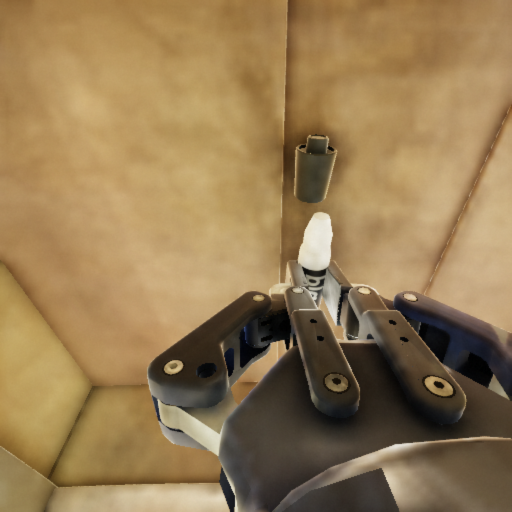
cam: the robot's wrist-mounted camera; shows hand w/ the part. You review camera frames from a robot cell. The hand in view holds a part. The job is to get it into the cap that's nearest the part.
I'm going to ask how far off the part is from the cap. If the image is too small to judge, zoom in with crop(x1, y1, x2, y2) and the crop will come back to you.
crop(230, 170, 380, 320)
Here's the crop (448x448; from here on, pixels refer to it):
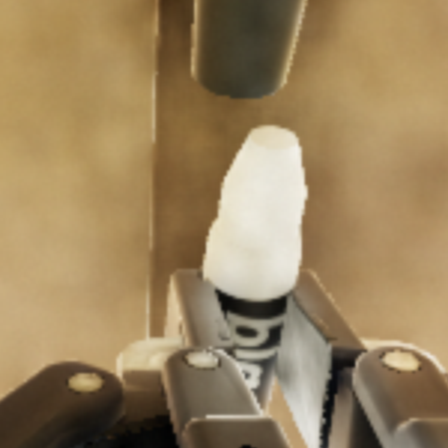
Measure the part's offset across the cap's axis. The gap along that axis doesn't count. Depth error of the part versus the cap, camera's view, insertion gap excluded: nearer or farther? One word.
nearer
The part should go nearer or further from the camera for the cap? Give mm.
Further, 2.7 mm.
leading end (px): (273,137)
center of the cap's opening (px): (238,77)
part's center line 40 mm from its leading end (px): (241,316)
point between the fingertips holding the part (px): (237,311)
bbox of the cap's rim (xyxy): [193, 59, 283, 96]
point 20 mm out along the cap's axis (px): (223,180)
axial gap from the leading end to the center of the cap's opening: 8.9 mm
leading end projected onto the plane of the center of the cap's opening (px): (282,89)
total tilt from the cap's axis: 0°
